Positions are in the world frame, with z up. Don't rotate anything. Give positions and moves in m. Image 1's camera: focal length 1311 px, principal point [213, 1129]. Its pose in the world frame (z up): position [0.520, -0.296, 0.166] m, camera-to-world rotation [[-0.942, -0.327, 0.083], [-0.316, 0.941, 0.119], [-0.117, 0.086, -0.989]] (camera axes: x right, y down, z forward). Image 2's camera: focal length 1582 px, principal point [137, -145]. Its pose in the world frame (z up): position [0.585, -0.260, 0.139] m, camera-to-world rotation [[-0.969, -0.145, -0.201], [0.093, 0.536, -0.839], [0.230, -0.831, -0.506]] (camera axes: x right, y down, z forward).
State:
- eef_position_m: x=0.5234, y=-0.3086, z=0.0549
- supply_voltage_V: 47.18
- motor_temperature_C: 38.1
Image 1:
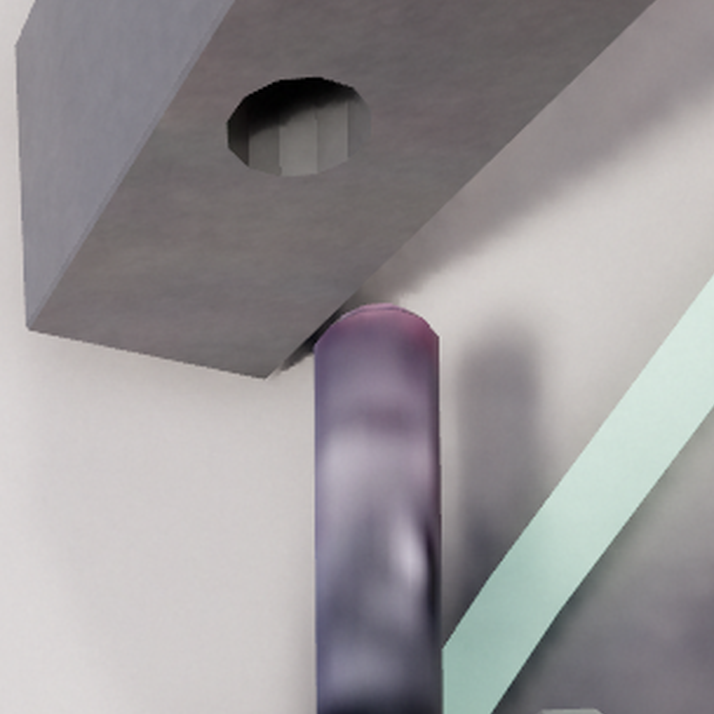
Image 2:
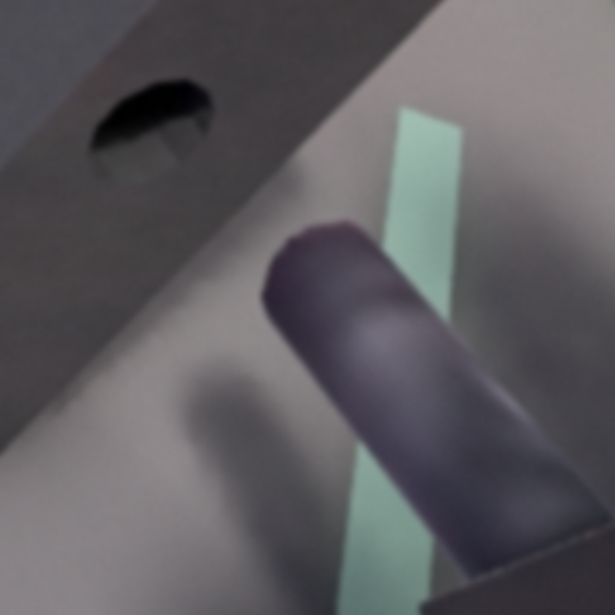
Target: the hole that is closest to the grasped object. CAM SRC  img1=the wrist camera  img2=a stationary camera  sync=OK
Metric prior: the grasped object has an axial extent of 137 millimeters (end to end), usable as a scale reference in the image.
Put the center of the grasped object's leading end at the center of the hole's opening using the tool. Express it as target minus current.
x=0.0121, y=-0.0143, z=-0.0004
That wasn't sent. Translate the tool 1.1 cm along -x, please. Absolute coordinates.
x=0.5124, y=-0.3086, z=0.0549
